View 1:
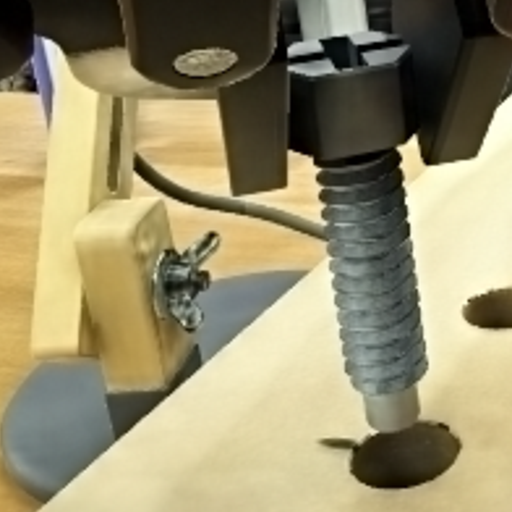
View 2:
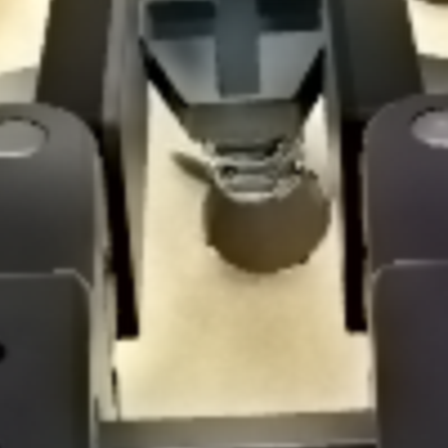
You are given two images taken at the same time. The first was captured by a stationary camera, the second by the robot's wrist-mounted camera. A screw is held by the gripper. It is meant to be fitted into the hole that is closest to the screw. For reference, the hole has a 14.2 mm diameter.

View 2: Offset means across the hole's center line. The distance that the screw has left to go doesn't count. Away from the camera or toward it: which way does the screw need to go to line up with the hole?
toward
